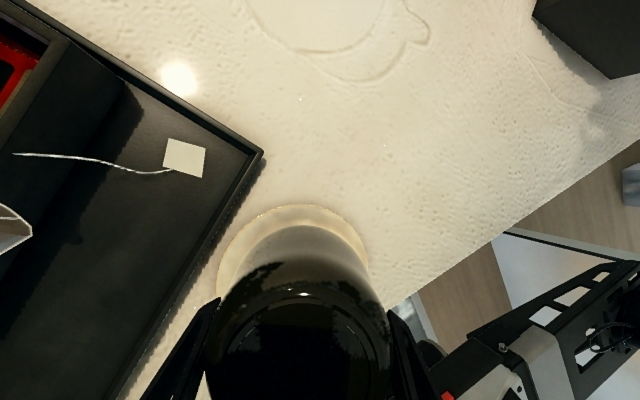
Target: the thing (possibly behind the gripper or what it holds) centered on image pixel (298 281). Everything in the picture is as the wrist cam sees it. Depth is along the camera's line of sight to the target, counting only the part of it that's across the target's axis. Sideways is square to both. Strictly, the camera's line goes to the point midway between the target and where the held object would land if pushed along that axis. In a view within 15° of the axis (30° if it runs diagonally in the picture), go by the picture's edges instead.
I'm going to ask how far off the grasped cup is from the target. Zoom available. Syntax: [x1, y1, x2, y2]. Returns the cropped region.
[150, 60, 490, 400]
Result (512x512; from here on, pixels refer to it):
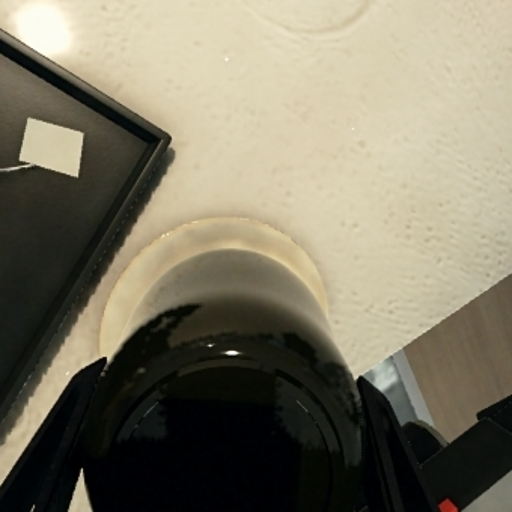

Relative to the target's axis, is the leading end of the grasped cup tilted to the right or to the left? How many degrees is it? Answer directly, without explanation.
Right, 10°

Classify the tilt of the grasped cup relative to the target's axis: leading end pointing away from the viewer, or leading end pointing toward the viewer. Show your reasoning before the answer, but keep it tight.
Leading end at x=229, y=343
50 mm back along its center line: x=228, y=395
If it were straight, that would be at x=262, y=403
The difference has a component of 23.3 px toward the viewer
At about 2.56 px/mm, that's 23.3 / 2.56 = 9.1 mm
Its back end leans asin(9.1 / 50) = 10° that way, so its leading end points away from the viewer
Answer: Away
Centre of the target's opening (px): x=223, y=333
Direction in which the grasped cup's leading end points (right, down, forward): [-0.06, -0.03, 1.00]
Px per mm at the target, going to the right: 2.1
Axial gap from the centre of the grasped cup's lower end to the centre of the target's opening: 14.3 mm
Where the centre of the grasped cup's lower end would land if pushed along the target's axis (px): x=222, y=330
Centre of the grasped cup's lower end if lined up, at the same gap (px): x=230, y=345
